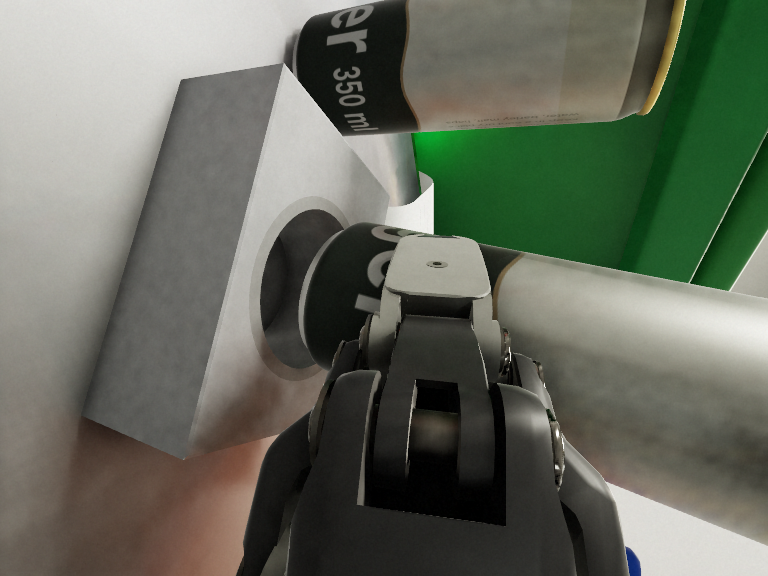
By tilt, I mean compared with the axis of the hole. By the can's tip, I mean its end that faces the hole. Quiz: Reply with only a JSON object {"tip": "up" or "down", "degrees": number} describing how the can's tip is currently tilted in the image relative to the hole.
{"tip": "up", "degrees": 7}

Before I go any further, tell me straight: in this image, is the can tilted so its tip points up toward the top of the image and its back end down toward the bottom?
Yes

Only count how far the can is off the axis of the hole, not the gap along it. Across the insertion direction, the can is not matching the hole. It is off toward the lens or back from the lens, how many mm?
Back from the lens, 3 mm.
